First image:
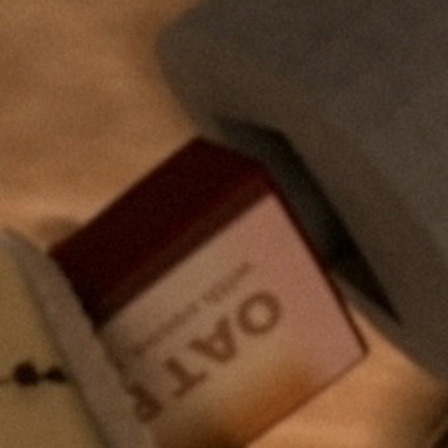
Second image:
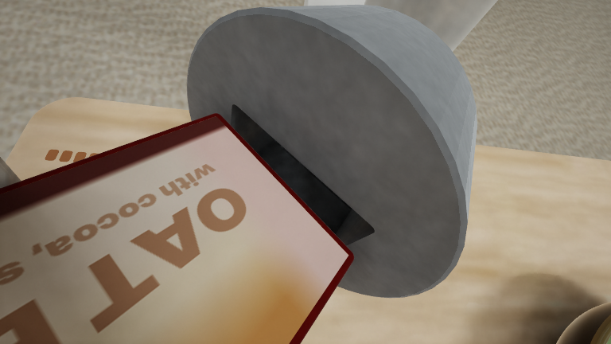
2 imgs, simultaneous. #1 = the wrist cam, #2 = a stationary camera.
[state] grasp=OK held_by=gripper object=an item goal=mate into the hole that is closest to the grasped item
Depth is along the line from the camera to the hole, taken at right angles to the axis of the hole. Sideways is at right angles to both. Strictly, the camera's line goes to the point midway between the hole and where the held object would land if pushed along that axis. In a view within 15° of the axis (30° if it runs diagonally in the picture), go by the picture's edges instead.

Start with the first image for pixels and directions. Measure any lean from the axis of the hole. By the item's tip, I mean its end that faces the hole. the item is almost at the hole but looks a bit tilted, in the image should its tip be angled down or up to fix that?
its tip should be angled up.
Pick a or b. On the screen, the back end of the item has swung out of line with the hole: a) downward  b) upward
b
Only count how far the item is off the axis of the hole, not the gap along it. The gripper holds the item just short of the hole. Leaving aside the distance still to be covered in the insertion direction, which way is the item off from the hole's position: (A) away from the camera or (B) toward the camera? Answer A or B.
B
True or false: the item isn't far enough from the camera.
True
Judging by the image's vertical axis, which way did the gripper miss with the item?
Down
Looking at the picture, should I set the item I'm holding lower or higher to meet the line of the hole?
higher
